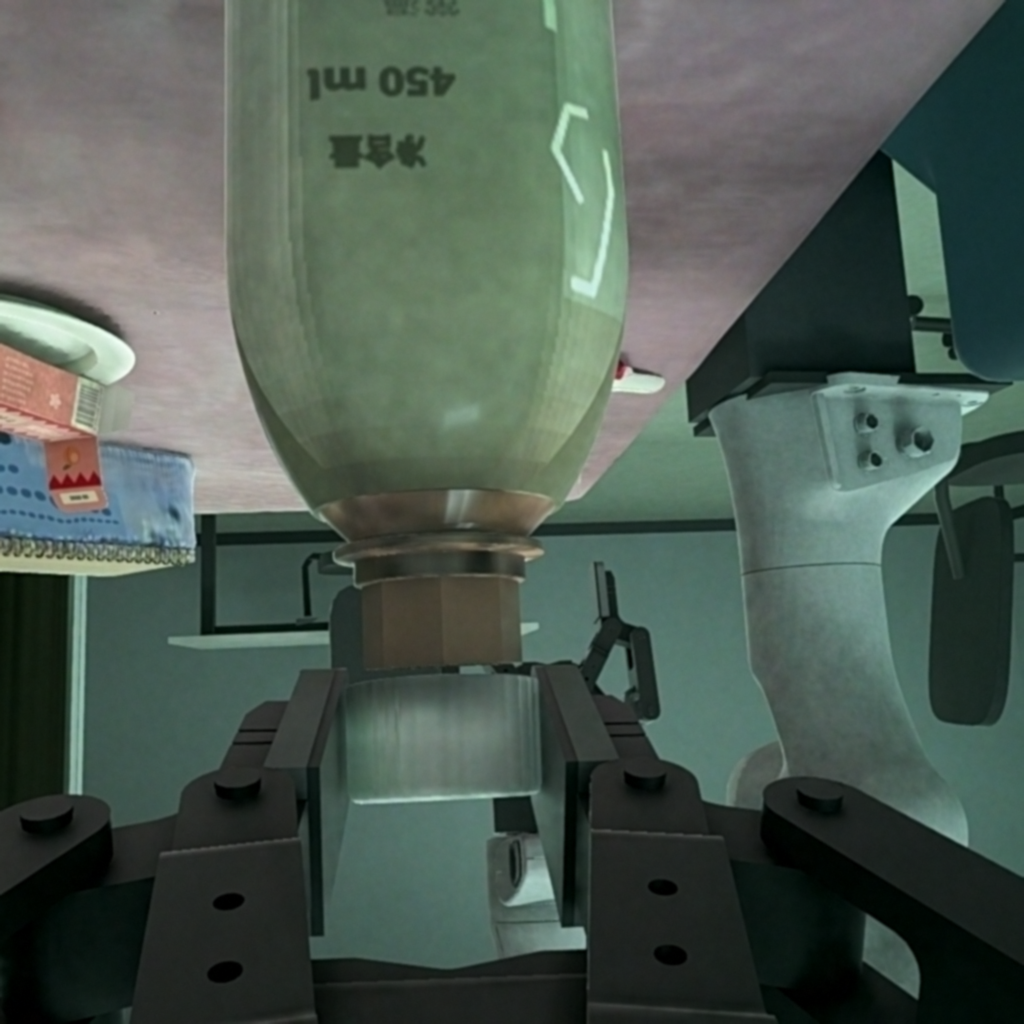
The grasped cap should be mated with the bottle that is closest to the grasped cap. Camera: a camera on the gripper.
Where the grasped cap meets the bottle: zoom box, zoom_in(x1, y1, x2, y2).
zoom_in(330, 560, 630, 860)
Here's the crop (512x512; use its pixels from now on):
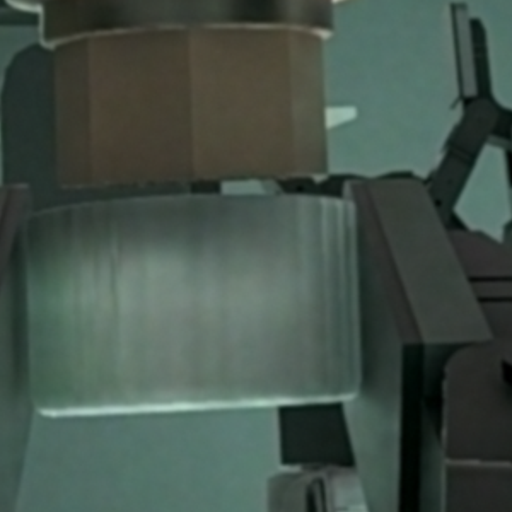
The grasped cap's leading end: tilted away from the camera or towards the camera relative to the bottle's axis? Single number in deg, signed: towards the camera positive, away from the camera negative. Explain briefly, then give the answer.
If it were straight, the grasped cap would be seen about 90° from end-on
It's seen about 84° from end-on
Its rear end leans 90 - 84 = 6° towards the camera, so its leading end points away from the camera
=> -6
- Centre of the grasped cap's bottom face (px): (193, 212)
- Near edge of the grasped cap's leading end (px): (192, 194)
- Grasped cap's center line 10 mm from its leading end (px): (196, 330)
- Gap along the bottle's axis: 2.7 mm
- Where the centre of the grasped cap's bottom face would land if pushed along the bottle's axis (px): (192, 181)
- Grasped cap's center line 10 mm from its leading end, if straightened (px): (196, 330)
